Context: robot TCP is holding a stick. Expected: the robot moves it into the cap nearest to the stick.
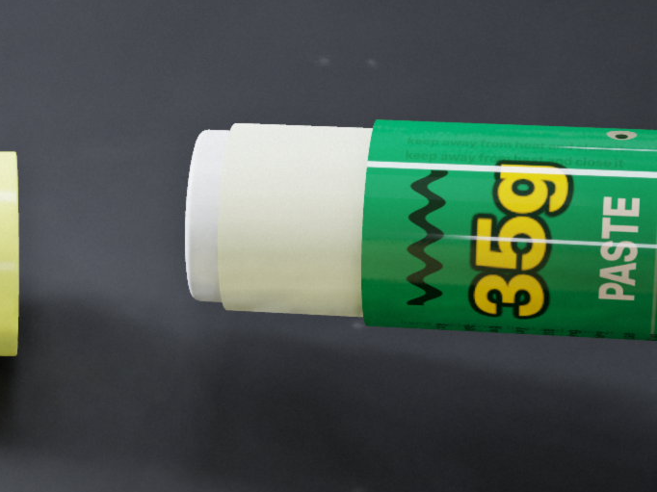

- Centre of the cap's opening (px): x=16, y=254

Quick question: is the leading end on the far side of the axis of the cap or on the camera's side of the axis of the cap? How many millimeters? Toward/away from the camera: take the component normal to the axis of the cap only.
Hard to tell from this view: probably between 14.0 mm to the camera's side and 12.0 mm to the far side. I'd look again from closer, or from another side.

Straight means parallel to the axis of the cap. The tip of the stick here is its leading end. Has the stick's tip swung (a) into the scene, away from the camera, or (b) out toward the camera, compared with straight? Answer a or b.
a

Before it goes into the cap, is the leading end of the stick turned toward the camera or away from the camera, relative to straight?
away
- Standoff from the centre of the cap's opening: 26.1 mm
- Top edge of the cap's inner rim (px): x=16, y=159
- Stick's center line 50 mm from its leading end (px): x=548, y=230
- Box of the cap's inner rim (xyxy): [14, 161, 18, 345]
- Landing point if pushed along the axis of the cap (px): x=17, y=215
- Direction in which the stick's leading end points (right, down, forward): [-0.98, -0.05, 0.20]
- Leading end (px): x=197, y=215

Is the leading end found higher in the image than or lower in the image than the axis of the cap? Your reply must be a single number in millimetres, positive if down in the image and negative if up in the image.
-5.6

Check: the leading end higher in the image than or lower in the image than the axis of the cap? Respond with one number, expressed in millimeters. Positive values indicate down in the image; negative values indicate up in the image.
-5.6
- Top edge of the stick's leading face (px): x=201, y=129
